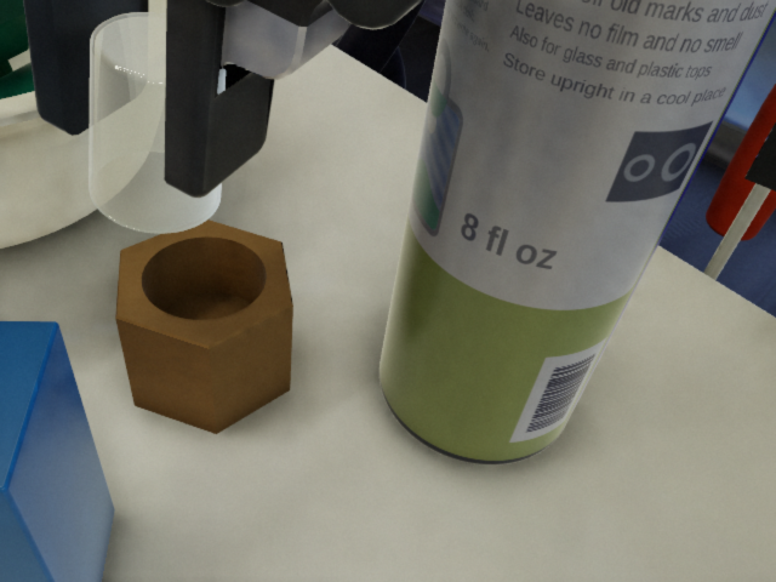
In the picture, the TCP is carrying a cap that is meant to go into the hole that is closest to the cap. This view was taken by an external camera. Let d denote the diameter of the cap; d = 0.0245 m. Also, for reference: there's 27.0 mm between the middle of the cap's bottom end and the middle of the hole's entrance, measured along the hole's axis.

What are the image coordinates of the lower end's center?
[156, 189]
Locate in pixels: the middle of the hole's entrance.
[205, 275]
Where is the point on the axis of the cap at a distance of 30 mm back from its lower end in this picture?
[161, 52]
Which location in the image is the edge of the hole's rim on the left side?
[141, 281]
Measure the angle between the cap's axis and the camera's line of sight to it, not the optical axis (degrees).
48.6 degrees
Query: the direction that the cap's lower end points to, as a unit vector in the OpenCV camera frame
[-0.26, 0.65, 0.71]
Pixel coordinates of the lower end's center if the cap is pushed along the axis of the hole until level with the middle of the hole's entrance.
[170, 288]
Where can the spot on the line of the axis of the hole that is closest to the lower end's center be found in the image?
[196, 178]
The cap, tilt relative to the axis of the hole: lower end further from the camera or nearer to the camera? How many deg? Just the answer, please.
further, 5.6 degrees
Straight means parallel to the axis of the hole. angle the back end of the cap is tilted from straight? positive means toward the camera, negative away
+5.6°
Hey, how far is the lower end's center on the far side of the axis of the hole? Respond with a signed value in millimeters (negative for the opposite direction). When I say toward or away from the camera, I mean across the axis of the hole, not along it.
-3
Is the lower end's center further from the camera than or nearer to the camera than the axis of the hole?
nearer
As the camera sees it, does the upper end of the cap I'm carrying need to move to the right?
No
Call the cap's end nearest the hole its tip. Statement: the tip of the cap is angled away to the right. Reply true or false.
false
